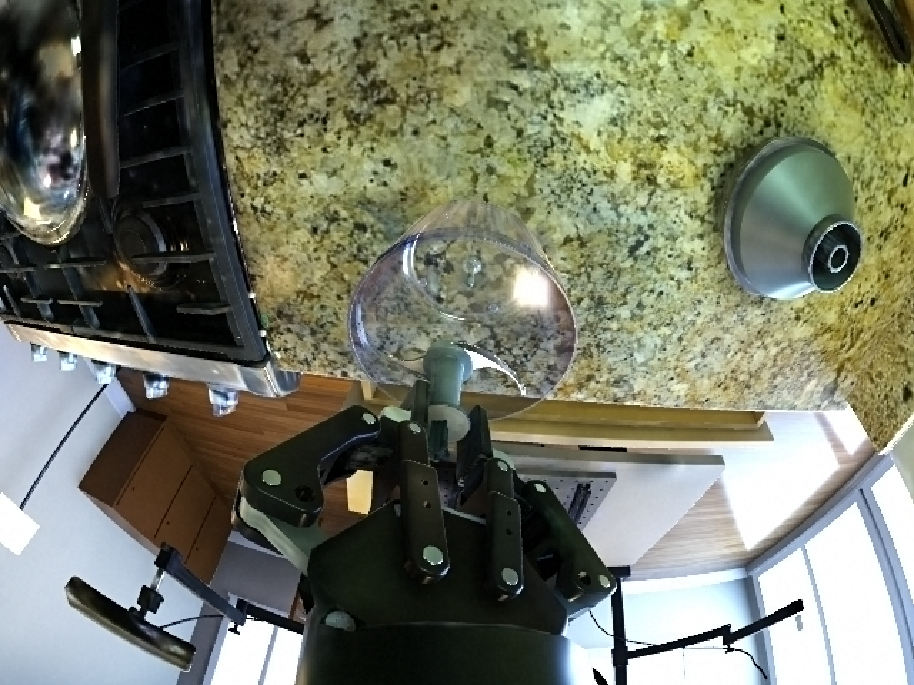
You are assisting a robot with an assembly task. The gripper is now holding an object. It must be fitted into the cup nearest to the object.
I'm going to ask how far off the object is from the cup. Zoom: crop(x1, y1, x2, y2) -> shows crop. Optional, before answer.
crop(270, 60, 710, 500)
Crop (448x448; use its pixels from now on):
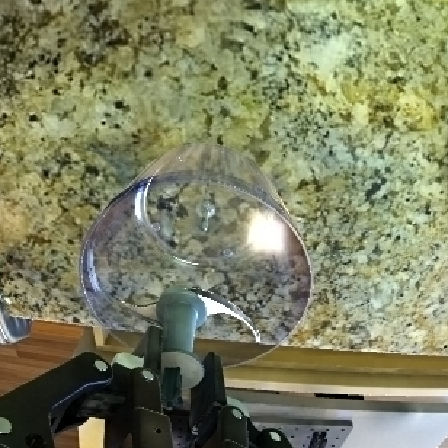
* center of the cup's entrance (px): [193, 290]
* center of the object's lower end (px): [182, 302]
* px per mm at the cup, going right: 1.8
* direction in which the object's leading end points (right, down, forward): [0.04, -0.54, 0.84]
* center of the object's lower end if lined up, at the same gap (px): [193, 292]

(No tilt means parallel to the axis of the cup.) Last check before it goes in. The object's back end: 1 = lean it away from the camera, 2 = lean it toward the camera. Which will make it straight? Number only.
1

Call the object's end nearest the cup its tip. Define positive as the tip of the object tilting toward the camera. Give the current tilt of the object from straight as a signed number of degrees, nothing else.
-6.0

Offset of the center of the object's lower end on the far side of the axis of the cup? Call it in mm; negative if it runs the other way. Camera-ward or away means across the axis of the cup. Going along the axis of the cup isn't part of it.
9.3

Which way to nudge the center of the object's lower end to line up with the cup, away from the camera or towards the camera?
towards

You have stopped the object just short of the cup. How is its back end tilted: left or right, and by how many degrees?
Right, 2.8°

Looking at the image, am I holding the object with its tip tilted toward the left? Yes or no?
Yes
